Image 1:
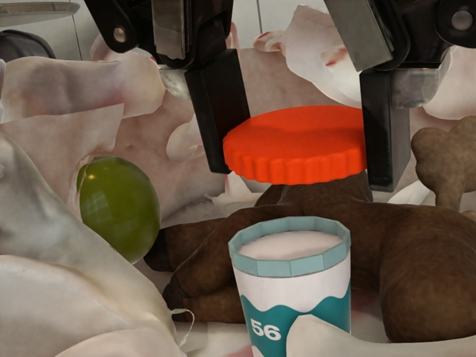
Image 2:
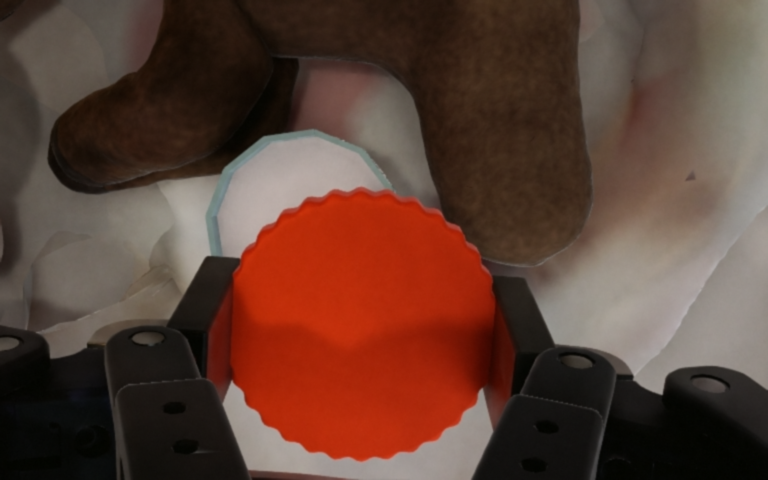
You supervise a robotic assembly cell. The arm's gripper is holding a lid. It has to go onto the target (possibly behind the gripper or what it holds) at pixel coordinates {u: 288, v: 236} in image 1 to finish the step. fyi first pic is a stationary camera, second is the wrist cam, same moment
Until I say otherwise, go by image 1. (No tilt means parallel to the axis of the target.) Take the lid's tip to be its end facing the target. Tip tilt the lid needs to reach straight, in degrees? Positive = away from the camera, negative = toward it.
-8.8°

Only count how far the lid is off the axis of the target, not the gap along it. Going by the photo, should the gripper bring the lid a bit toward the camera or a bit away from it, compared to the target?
A bit away from the camera, 21 mm.

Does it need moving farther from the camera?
Yes.

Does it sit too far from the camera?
No.

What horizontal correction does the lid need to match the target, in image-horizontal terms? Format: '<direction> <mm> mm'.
left 9 mm

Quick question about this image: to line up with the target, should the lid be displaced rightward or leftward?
It should be displaced leftward.
